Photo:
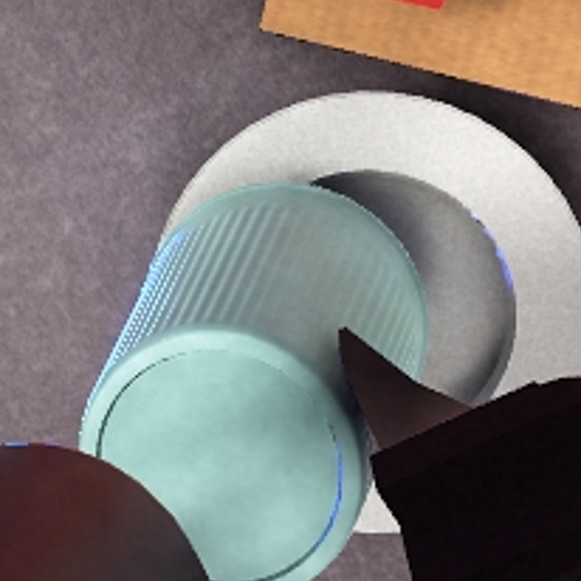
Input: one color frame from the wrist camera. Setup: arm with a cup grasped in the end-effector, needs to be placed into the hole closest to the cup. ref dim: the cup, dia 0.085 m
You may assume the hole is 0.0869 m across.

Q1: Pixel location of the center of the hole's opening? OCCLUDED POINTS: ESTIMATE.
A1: [366, 315]

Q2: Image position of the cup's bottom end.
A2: [282, 323]

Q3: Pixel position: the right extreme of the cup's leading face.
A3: [428, 328]

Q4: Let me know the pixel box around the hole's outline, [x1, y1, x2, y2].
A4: [223, 170, 516, 458]

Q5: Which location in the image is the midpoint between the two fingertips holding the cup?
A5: [227, 415]

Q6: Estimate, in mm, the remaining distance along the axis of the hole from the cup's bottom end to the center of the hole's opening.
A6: Unclear from nearly end-on: probably 0 to 12 mm. A look from the side would help.

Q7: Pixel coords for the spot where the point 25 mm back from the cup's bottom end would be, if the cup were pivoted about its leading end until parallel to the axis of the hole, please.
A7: [274, 341]

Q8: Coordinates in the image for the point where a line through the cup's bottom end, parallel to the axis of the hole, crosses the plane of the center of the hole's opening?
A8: [283, 320]

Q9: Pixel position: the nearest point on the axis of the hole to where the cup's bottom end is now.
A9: [367, 319]

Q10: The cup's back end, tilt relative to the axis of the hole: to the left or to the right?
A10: left

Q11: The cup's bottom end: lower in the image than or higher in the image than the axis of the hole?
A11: lower

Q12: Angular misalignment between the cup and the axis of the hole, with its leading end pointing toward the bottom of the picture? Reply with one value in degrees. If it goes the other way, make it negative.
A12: -4

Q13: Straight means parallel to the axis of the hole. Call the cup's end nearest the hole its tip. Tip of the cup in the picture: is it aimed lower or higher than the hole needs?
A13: higher
